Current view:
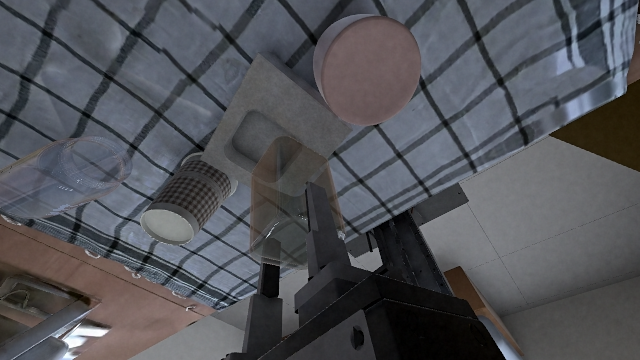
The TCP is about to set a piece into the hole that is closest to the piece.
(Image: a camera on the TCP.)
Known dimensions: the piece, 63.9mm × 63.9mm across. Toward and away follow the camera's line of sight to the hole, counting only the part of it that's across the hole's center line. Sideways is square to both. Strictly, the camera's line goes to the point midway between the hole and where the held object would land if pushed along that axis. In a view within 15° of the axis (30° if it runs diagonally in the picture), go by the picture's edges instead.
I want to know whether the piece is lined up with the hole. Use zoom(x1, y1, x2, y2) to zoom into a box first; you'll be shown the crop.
zoom(160, 40, 420, 300)
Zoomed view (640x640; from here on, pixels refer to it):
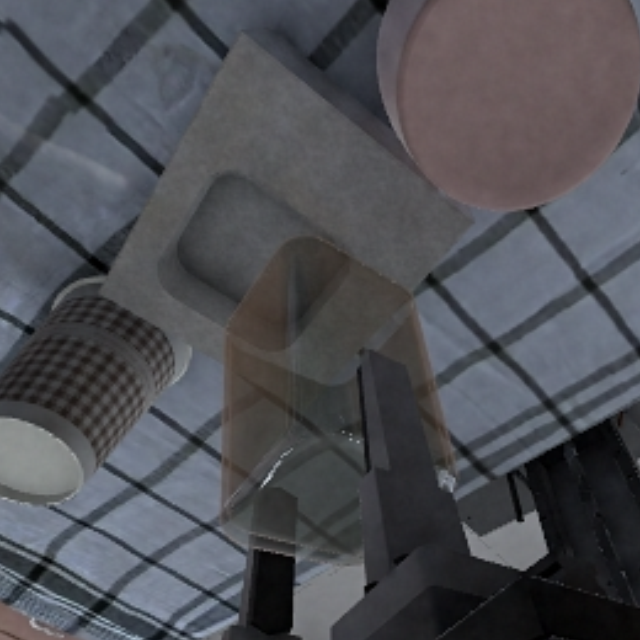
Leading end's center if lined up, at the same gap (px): x=247, y=279

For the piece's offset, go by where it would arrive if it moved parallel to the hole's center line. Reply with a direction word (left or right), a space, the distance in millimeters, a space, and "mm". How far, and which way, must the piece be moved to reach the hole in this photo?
left 33.1 mm

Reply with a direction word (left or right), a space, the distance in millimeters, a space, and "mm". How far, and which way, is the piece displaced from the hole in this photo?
right 33.1 mm

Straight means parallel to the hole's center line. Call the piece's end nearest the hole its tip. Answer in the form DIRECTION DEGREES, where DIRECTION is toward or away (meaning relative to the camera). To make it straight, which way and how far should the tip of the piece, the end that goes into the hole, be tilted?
away 2.0

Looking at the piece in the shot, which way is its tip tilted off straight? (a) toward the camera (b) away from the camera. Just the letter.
a
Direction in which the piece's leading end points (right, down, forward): [-0.17, -0.62, 0.76]
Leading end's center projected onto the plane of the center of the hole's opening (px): x=324, y=308
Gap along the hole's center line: 9.5 mm
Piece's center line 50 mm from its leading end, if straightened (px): x=303, y=393
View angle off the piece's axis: 36.2°
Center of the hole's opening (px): x=253, y=269
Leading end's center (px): x=321, y=319
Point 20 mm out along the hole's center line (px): x=240, y=291

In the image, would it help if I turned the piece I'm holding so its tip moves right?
Yes

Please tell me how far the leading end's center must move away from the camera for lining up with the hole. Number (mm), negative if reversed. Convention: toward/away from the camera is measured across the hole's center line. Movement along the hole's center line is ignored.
-4.9

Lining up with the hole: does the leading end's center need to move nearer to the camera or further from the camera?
Nearer

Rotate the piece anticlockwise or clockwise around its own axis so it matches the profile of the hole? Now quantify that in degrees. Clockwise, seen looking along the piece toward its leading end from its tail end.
Clockwise, 1.0°
